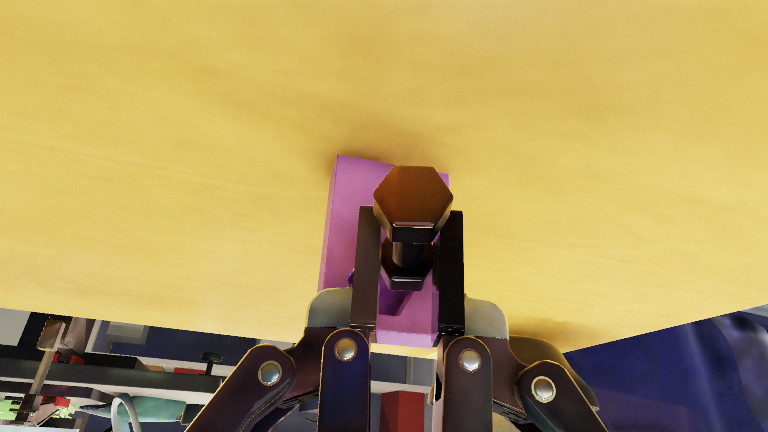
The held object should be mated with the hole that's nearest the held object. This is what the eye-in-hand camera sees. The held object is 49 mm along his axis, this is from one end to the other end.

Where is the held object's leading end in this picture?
(405, 267)

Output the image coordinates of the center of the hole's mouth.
(382, 282)

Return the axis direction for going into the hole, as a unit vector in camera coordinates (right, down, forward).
[-0.25, 0.43, 0.87]

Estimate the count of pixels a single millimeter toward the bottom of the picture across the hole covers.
2.5

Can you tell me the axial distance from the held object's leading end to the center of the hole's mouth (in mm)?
13.8 mm

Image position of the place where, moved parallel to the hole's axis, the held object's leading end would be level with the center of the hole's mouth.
(395, 279)

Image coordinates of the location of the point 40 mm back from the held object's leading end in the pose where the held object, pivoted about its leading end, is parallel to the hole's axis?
(446, 219)

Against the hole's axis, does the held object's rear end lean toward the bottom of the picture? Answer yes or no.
No

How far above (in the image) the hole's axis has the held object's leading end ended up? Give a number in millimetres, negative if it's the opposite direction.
1.8

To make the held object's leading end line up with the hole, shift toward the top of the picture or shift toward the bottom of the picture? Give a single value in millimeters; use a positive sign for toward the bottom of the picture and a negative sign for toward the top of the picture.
1.8
